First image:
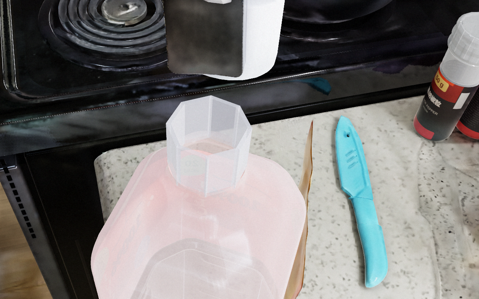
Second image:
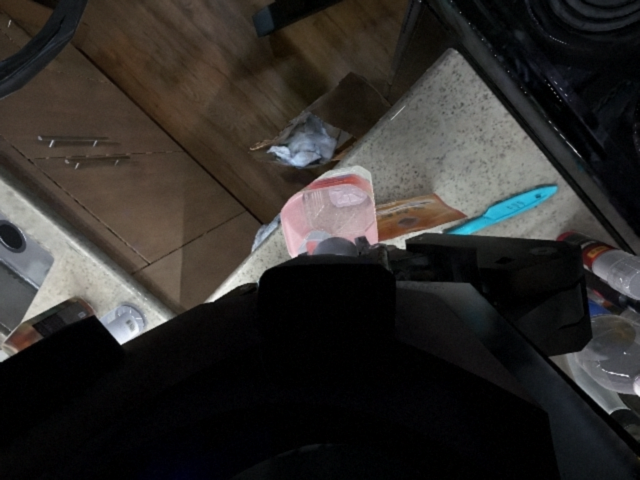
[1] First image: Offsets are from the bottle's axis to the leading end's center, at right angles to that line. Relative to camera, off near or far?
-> Far

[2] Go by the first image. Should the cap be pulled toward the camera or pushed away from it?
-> pulled

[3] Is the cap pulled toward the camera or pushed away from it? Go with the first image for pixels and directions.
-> pushed

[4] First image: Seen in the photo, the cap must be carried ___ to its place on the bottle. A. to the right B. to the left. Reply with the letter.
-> B

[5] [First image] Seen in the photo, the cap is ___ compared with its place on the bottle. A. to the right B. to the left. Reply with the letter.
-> A

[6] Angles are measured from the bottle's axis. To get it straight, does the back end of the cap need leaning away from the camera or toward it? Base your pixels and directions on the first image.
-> Toward the camera

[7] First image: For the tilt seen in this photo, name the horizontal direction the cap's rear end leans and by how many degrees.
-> Right, 4°

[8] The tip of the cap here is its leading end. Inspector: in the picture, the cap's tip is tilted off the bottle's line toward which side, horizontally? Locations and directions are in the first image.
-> Left
